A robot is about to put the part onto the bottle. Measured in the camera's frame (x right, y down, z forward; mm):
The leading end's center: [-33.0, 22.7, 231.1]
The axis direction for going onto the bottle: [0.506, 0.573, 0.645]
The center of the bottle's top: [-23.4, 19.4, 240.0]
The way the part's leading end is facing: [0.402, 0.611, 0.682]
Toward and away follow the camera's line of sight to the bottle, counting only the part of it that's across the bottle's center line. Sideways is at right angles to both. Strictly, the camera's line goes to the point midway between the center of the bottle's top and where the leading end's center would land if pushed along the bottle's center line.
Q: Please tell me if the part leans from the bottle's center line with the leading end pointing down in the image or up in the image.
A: Down

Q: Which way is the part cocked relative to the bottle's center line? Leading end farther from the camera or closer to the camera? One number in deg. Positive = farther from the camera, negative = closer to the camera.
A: 4.2

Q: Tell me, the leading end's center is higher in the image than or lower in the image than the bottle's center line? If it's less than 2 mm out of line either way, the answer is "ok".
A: Lower
